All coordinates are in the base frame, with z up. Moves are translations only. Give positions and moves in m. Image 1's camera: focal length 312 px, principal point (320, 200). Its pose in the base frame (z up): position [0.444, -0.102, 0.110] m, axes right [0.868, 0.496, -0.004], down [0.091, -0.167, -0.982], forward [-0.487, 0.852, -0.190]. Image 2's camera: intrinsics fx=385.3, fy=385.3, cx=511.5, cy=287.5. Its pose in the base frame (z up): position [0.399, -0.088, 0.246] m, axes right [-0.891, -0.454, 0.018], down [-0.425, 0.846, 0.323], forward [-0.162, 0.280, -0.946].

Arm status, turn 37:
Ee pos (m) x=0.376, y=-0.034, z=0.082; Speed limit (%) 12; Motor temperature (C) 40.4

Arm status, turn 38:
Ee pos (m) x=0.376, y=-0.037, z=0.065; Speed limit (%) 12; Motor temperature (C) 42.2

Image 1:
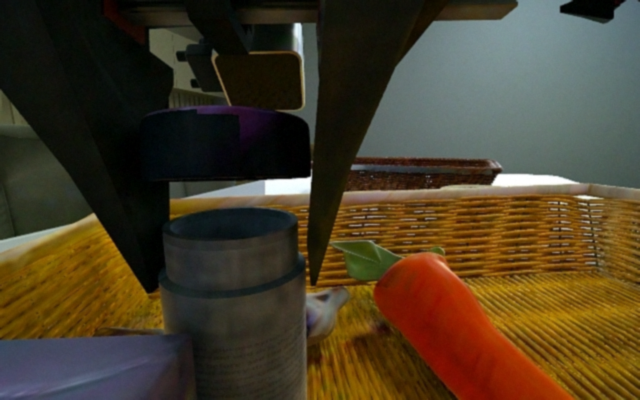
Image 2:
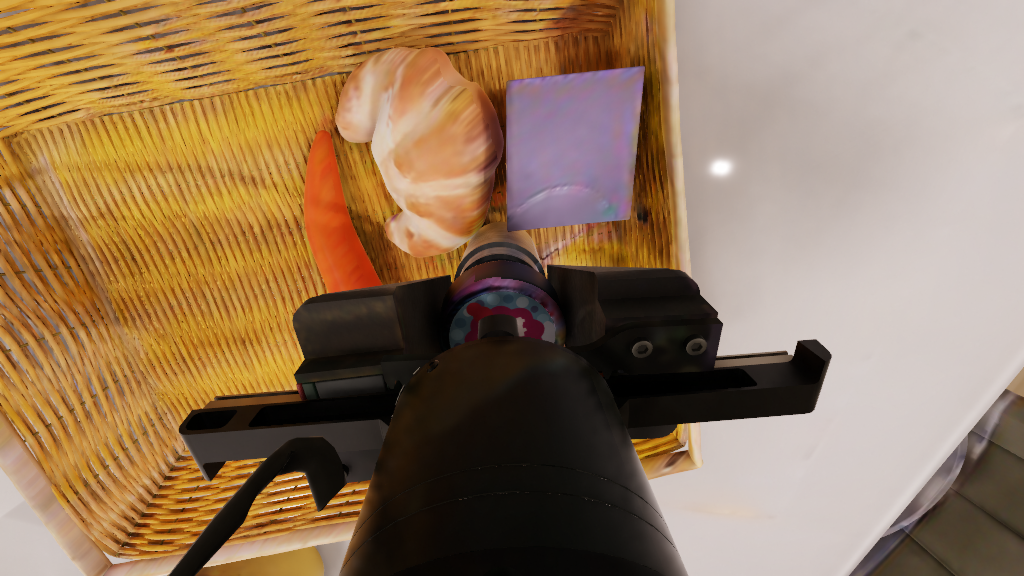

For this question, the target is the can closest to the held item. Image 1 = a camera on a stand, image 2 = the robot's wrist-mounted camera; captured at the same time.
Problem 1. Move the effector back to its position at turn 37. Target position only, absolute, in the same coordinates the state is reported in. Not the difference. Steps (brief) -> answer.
Now at x=0.376, y=-0.037, z=0.065
Move by x=0.000, y=0.003, z=0.017
x: 0.376 + 0.000 = 0.376
y: -0.037 + 0.003 = -0.034
z: 0.065 + 0.017 = 0.082
Final answer: x=0.376, y=-0.034, z=0.082

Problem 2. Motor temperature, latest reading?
42.2 C

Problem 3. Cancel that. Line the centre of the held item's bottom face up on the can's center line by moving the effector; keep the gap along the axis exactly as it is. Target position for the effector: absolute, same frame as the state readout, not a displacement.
x=0.378, y=-0.039, z=0.065

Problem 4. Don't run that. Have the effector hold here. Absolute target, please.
x=0.376, y=-0.037, z=0.065
